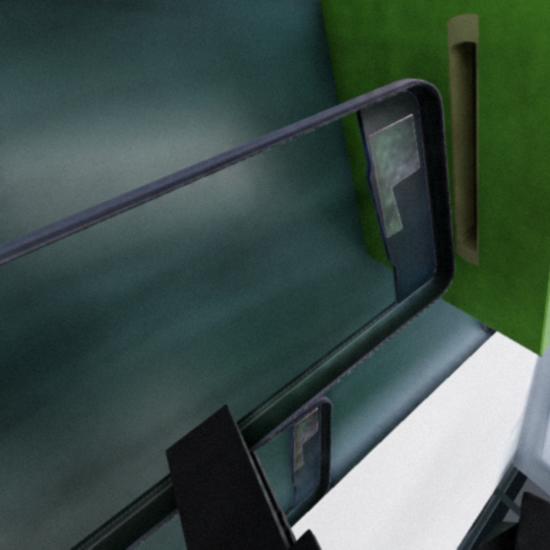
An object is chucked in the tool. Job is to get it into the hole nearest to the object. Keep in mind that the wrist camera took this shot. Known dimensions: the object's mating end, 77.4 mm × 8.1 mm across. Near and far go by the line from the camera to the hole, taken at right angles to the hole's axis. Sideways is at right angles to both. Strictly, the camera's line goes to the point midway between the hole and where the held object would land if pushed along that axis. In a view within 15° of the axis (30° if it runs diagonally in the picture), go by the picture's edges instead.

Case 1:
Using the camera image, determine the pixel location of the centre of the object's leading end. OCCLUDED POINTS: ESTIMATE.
[442, 191]
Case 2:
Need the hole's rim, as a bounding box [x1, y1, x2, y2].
[450, 41, 477, 251]
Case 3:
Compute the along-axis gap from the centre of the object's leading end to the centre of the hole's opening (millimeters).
19.7 mm
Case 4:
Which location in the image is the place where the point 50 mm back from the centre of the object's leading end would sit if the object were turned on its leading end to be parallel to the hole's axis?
[312, 289]
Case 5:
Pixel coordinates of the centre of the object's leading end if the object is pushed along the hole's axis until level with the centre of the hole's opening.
[476, 165]
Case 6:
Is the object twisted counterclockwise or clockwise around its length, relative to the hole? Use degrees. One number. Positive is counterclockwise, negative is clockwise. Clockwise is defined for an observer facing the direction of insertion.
-1
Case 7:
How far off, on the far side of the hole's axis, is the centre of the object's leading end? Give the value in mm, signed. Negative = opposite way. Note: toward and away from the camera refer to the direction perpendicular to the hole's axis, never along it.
-2.1
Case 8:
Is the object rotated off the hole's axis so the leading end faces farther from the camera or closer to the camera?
closer
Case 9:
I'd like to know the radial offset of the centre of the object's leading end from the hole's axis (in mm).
4.6 mm
